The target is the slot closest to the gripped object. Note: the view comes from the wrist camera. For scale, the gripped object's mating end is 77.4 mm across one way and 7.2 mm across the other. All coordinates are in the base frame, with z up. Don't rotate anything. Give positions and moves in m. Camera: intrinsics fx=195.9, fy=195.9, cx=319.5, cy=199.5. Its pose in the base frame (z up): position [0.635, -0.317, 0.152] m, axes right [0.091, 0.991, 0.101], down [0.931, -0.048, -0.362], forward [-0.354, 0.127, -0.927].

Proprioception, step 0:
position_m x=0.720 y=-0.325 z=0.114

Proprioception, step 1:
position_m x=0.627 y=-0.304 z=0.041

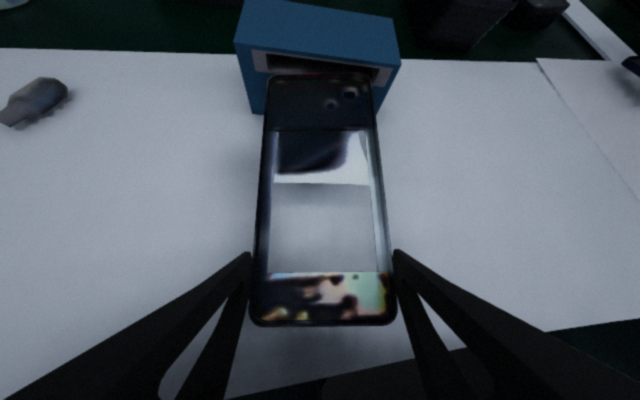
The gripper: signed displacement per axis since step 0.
x=-0.093 y=0.021 z=-0.073
